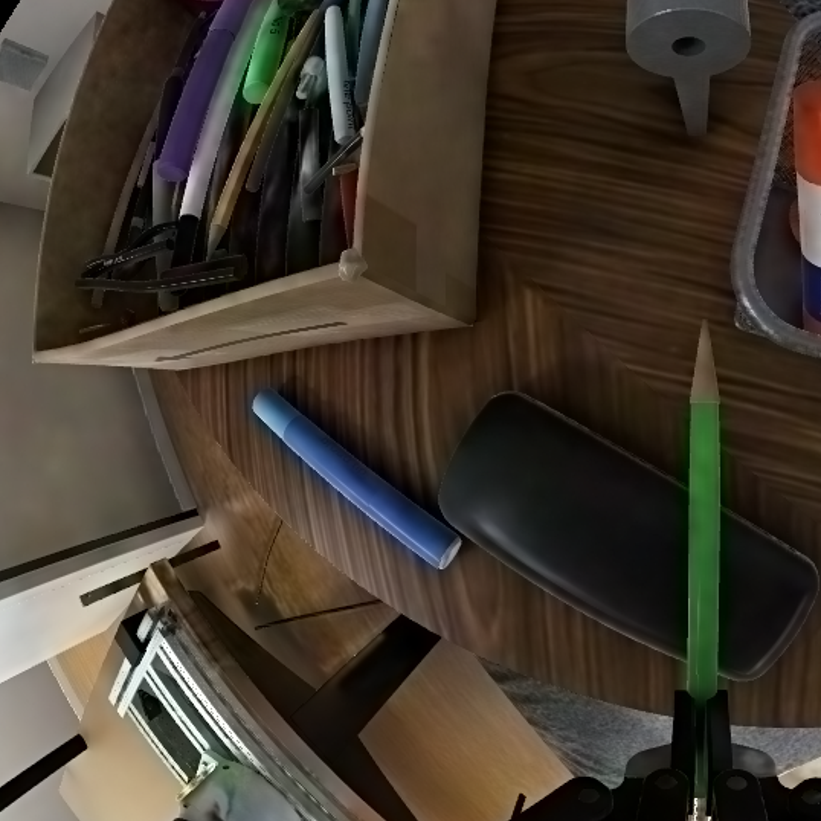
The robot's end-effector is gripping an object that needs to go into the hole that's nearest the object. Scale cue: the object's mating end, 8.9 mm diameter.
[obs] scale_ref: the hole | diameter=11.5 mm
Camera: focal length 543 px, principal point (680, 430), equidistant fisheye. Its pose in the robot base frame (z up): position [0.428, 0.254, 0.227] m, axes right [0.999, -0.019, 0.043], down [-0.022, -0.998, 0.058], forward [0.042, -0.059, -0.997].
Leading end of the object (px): (704, 319)
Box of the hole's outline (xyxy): [671, 36, 705, 55]
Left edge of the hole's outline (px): (671, 47)
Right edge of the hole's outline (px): (705, 46)
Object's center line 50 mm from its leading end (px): (704, 487)
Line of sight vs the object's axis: 78 degrees
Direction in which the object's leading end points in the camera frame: [0.00, -1.00, 0.00]
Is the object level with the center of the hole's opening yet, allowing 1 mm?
No
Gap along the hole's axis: 95.7 mm
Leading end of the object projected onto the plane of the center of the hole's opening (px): (696, 53)
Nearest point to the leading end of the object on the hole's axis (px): (696, 317)
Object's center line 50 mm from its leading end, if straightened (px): (707, 485)
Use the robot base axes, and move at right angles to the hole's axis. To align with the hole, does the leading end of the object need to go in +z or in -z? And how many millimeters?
+z, 3.9 mm
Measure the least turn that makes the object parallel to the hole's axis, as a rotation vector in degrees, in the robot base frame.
[4, 0, 1]
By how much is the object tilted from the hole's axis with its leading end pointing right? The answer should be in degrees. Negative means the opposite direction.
1
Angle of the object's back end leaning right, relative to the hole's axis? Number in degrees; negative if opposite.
-1
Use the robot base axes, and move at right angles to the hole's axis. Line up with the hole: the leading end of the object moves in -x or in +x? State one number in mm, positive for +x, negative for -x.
-2.9
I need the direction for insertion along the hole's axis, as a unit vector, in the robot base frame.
[0.00, 1.00, 0.00]
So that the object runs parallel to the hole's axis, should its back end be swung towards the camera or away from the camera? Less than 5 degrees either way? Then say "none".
none
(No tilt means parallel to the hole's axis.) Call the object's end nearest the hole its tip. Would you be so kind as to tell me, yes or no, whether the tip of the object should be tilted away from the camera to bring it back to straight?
No
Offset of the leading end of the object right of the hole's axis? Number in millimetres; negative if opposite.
2.5
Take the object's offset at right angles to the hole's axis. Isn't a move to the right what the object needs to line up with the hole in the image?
No
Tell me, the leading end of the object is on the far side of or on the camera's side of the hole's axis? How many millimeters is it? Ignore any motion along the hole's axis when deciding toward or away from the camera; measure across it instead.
Far side, 4.1 mm
